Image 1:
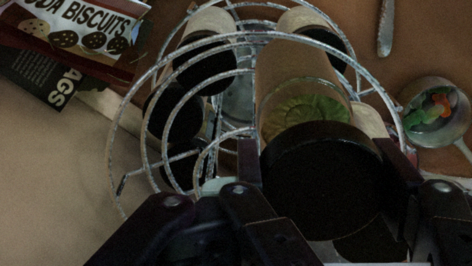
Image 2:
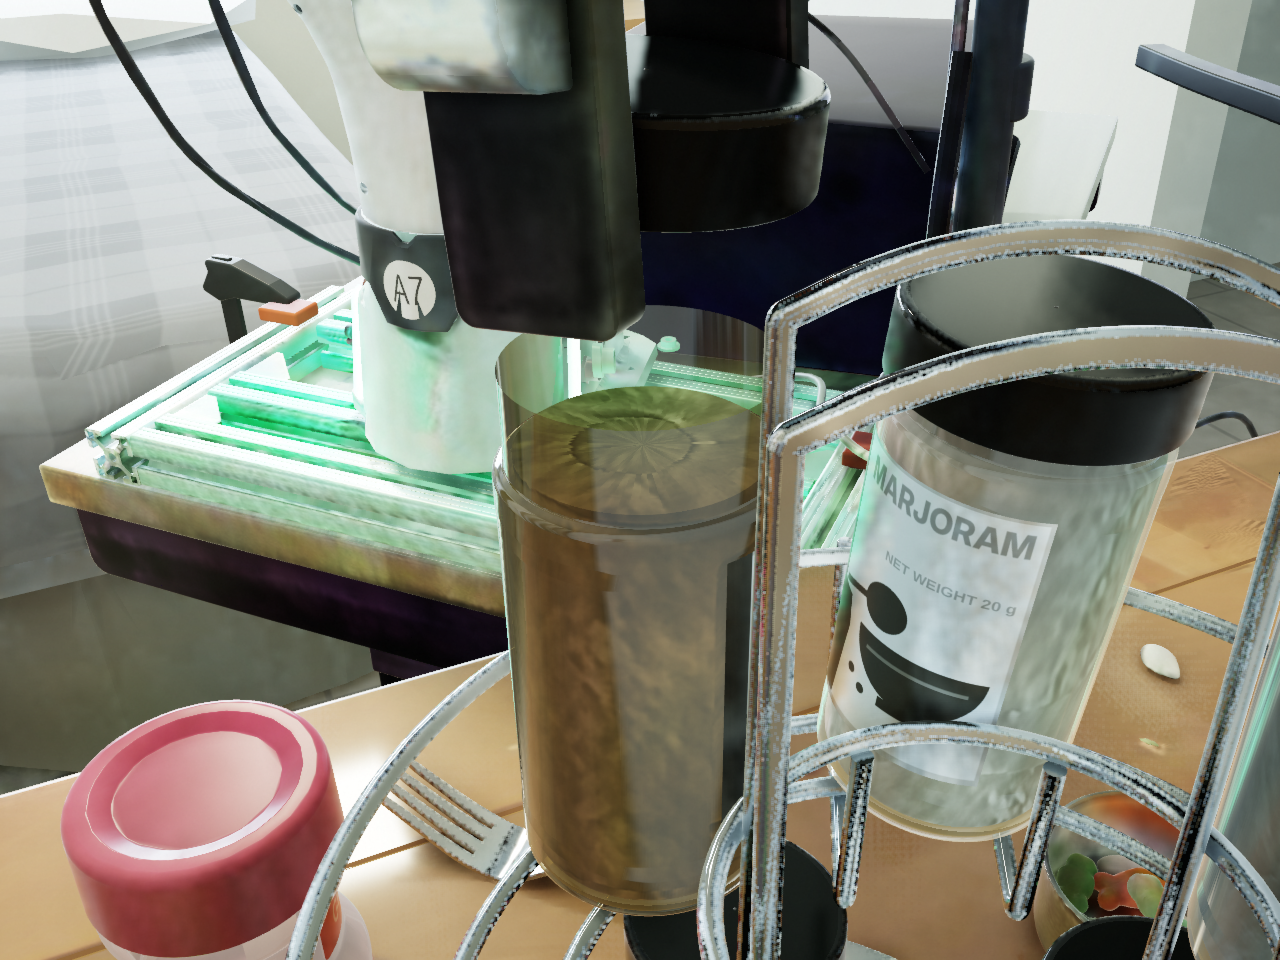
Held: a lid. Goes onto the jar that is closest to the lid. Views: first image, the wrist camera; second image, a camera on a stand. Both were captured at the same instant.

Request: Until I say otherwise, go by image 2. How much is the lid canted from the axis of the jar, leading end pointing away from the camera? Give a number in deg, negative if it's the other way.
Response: 1
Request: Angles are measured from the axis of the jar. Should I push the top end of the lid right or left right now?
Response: Left
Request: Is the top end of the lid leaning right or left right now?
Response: Right
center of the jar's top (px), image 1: [304, 124]
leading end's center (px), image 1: [317, 173]
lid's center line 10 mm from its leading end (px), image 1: [321, 190]
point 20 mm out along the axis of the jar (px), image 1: [310, 146]
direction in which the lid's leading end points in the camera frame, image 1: [0.00, -0.53, 0.85]
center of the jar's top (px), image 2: [642, 443]
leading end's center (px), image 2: [639, 171]
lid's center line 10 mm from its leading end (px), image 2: [645, 90]
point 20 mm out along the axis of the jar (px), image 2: [639, 312]
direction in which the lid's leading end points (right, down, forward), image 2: [-0.07, 0.85, 0.51]
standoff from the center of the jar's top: 39.1 mm
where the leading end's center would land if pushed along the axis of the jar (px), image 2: [645, 443]
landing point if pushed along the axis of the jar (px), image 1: [305, 125]
